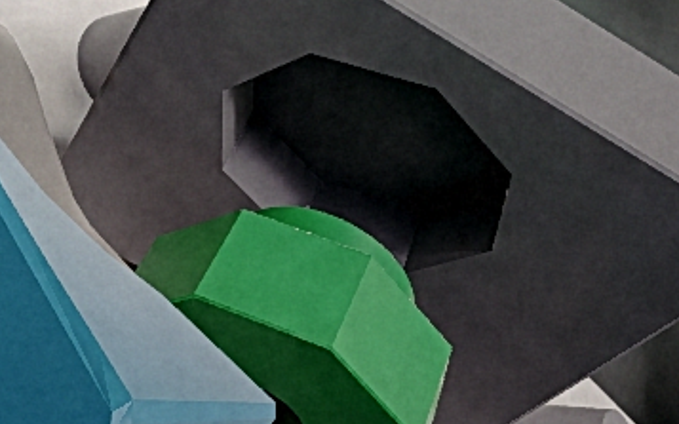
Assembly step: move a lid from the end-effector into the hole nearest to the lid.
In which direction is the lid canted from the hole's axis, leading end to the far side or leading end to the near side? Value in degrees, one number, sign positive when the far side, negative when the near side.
+1
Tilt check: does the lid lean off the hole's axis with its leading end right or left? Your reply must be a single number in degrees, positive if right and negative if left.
+4
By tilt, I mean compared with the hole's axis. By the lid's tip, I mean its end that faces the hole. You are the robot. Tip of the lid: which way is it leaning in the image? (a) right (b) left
a
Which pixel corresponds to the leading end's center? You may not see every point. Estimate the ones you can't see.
(321, 275)
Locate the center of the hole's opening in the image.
(359, 172)
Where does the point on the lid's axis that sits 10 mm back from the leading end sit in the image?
(294, 332)
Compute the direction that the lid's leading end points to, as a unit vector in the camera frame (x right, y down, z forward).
[0.33, -0.55, 0.77]
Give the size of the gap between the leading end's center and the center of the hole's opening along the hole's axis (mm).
20 mm
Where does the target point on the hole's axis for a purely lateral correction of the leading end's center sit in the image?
(318, 275)
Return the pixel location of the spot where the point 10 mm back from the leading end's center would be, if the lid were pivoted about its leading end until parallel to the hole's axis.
(298, 335)
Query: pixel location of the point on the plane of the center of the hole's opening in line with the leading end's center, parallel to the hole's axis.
(362, 171)
